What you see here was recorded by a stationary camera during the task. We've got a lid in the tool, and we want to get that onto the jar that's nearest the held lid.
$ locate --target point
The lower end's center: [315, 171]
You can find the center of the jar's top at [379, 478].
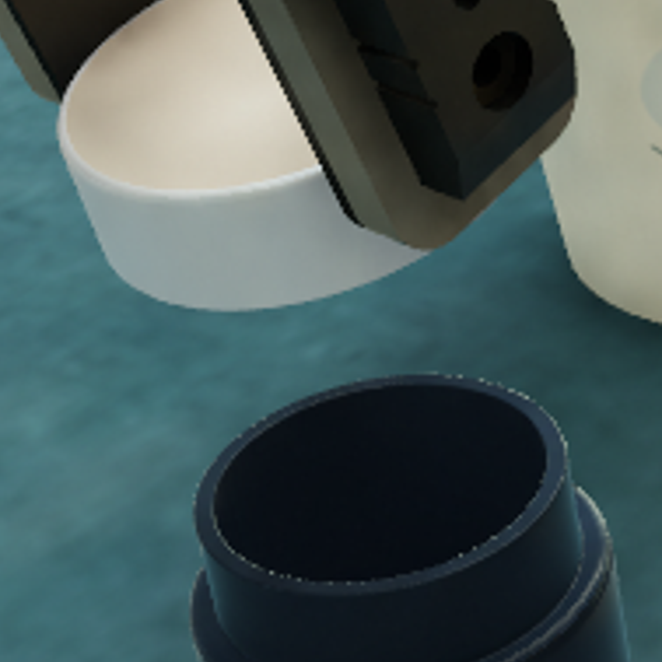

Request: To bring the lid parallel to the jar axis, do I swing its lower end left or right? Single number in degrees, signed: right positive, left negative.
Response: -6.8
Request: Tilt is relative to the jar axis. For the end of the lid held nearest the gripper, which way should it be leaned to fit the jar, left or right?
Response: right
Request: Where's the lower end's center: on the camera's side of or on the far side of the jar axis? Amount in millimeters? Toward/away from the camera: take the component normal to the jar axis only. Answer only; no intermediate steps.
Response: 0 mm
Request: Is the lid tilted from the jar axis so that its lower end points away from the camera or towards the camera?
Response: away
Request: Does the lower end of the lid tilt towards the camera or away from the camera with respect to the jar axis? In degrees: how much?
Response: away, 3.5 deg
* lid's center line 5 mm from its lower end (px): [298, 126]
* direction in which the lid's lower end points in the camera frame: [0.24, 0.78, 0.58]
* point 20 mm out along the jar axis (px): [342, 301]
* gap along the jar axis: 33 mm
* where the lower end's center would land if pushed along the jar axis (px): [378, 476]
